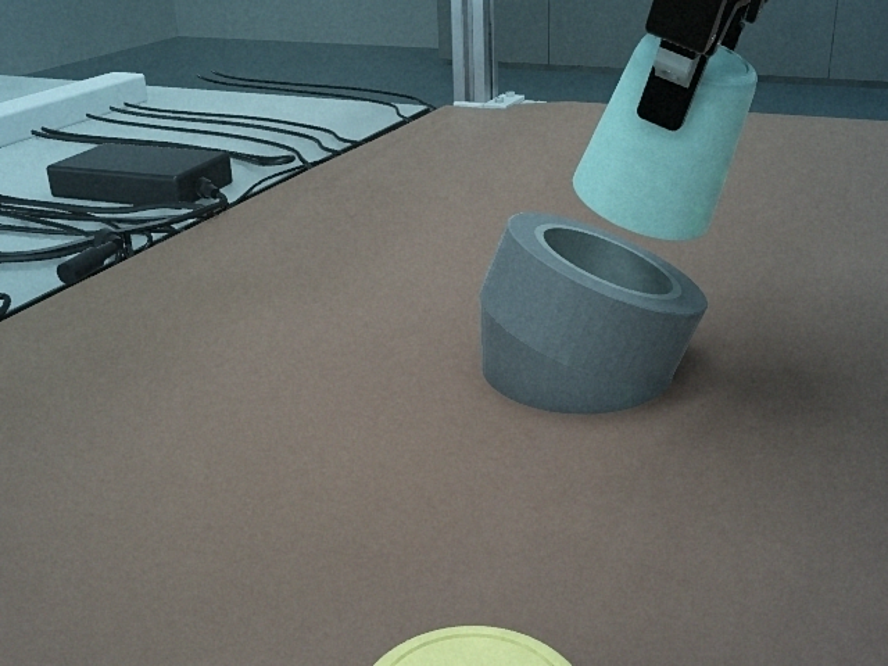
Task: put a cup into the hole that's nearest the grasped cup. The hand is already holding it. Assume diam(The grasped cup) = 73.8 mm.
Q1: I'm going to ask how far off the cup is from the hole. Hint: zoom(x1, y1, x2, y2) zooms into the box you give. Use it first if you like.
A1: zoom(480, 130, 730, 380)
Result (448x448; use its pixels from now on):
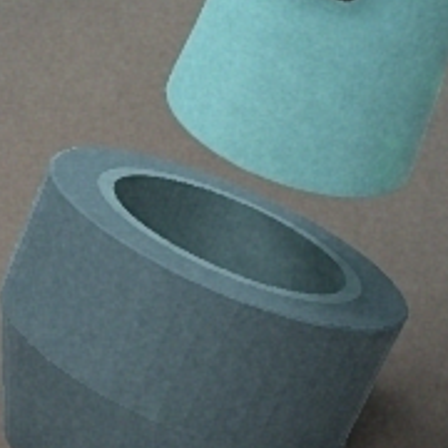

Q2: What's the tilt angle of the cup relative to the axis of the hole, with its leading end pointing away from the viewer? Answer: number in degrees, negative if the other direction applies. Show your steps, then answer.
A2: If it were straight, the cup would be seen about 78° from end-on
It's seen about 65° from end-on
Its back end leans 78 - 65 = 13° toward the viewer, so its leading end points away from the viewer
Answer: 13

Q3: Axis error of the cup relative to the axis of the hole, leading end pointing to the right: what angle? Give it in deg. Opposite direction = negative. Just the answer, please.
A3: 2
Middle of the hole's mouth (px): (229, 232)
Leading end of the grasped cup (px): (289, 125)
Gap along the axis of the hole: 37.0 mm
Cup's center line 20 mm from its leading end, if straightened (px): (318, 61)
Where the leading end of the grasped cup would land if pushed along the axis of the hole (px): (236, 239)
